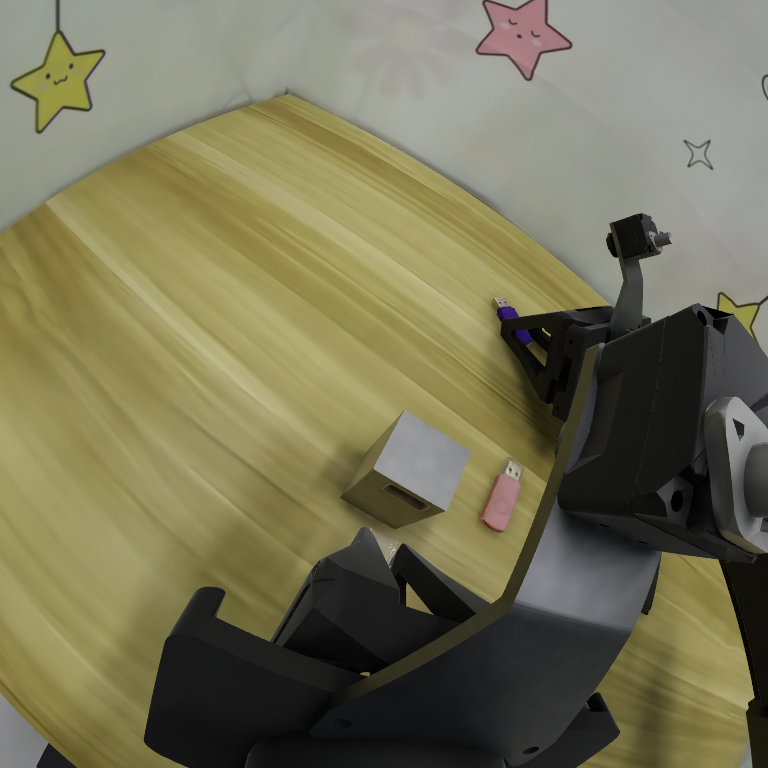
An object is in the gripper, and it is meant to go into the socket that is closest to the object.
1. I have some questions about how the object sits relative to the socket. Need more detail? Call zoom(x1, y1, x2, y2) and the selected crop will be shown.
zoom(350, 460, 460, 570)
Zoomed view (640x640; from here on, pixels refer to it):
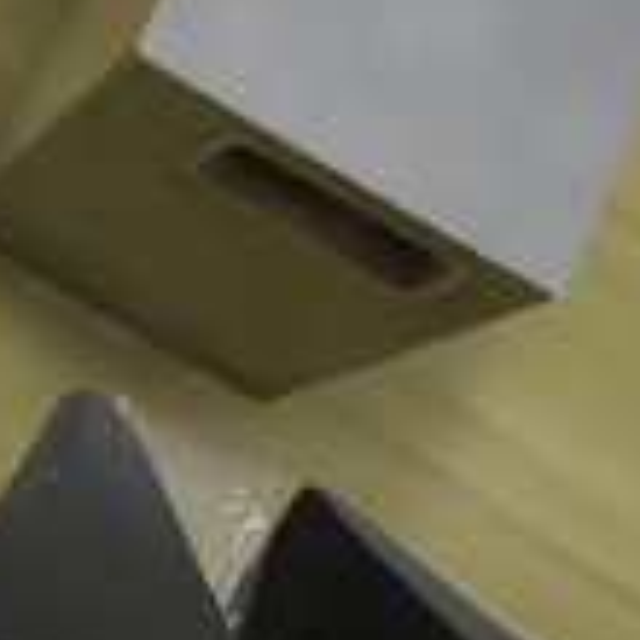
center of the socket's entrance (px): x=325, y=220
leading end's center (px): x=184, y=439
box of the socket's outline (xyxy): [190, 139, 465, 295]
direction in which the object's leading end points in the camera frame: [0.31, -0.75, 0.58]
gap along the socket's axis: 21.0 mm
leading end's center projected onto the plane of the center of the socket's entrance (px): x=303, y=201
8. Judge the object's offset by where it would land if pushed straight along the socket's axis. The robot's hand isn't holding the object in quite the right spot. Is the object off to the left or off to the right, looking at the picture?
It's off to the left.
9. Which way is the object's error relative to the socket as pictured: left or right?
Left
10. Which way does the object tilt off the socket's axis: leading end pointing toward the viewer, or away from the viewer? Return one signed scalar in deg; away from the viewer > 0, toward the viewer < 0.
2
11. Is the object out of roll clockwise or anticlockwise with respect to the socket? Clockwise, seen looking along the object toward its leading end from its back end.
clockwise
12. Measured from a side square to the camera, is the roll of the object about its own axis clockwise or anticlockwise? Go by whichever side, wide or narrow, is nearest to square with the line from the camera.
clockwise
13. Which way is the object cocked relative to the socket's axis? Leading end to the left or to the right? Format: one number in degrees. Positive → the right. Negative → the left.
-7
